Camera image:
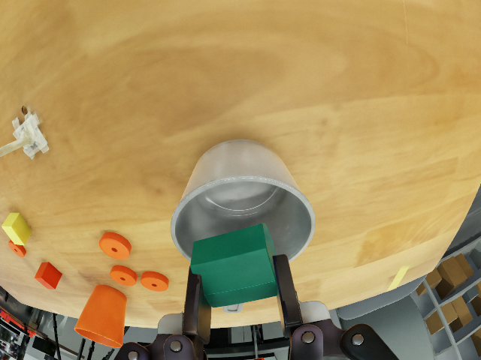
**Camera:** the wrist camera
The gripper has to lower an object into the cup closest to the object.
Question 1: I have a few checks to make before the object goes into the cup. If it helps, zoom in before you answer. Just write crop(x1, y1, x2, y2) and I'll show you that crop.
crop(130, 100, 390, 360)
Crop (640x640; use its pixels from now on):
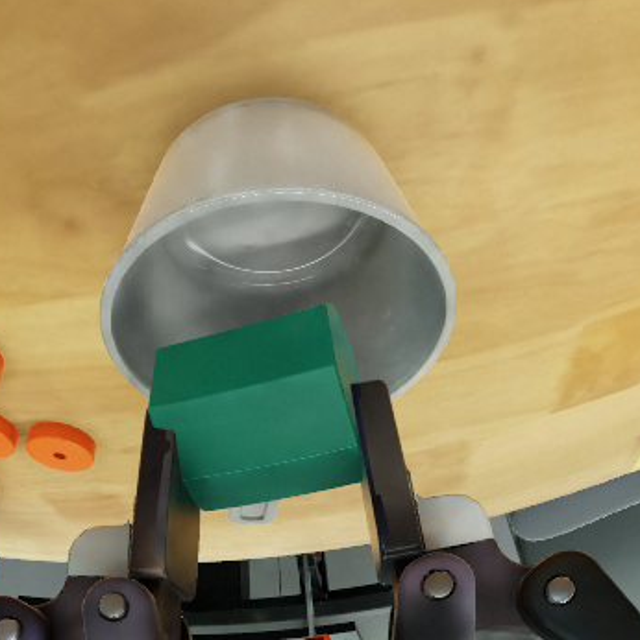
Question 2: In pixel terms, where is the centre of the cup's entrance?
[280, 340]
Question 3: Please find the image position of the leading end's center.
[266, 344]
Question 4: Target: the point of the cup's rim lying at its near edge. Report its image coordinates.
[274, 201]
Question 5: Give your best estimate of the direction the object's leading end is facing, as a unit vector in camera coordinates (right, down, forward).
[-0.05, -0.55, 0.83]
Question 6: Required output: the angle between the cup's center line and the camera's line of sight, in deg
49°
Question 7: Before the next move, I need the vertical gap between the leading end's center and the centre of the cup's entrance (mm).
1.2 mm
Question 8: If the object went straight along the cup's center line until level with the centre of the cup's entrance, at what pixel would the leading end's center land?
[266, 341]
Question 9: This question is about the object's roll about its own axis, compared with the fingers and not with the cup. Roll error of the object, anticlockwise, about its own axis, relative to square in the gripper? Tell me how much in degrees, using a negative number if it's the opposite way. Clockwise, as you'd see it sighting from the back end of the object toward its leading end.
13
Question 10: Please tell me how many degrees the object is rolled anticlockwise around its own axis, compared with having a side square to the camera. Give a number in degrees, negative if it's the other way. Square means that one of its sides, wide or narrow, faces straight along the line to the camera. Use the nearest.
18
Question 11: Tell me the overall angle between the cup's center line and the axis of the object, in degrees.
0°
